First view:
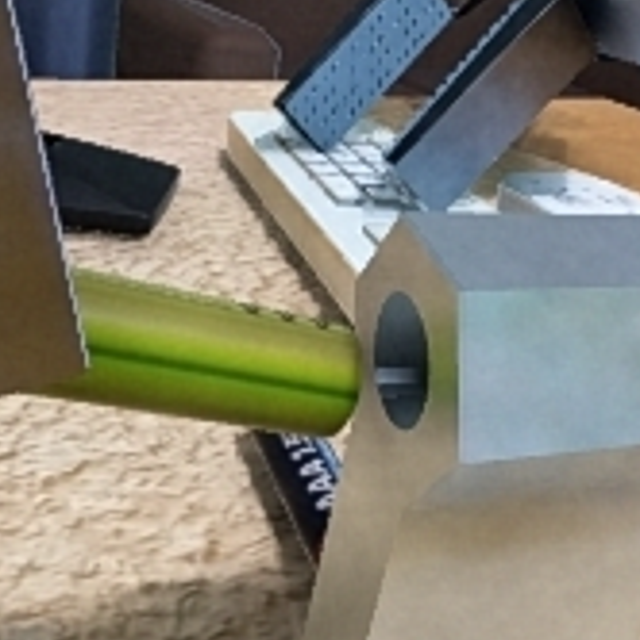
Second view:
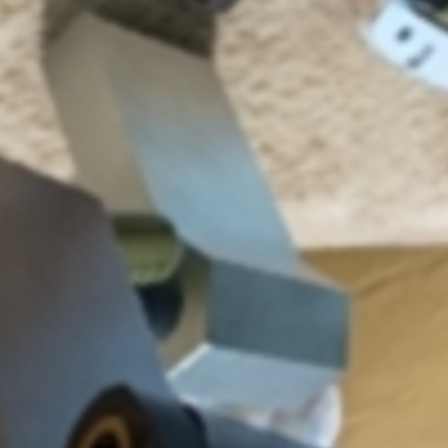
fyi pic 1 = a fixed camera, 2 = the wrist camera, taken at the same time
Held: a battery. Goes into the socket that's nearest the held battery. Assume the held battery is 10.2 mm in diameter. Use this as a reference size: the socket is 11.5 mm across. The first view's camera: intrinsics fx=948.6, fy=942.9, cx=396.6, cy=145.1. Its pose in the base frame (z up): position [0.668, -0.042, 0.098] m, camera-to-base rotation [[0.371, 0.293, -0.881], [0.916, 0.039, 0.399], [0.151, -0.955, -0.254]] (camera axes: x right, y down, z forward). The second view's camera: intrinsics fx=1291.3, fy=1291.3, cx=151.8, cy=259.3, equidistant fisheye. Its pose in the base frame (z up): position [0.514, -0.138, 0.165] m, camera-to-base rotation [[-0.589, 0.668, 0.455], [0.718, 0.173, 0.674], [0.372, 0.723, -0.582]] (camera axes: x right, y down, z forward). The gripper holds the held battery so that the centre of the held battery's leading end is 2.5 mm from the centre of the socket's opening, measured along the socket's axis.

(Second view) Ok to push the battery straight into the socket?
No. Swing the battery's rear end 10 degrees toward the top of the picture and 11 degrees away from the viewer, pivoting on its leading end. Shift the battery 8.4 mm toward the bottom of the picture. Then slide it straight in.

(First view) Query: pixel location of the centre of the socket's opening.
(400,360)

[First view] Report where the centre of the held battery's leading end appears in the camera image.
(338,382)

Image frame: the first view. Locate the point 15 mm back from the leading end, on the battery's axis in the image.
(181,353)

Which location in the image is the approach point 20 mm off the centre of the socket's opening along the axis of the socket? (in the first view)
(158,373)

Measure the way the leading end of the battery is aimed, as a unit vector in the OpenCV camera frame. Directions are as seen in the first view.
[0.84, 0.28, 0.46]

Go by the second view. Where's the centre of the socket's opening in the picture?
(155,306)

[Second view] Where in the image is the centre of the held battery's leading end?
(154,246)

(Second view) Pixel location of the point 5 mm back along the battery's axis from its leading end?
(132,247)

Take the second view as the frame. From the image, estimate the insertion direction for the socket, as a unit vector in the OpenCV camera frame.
[0.72, 0.17, 0.67]

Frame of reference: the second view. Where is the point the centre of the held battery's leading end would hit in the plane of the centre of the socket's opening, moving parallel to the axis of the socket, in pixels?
(166,249)

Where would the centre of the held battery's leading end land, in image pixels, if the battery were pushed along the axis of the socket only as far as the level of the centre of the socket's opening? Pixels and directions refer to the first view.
(365,380)
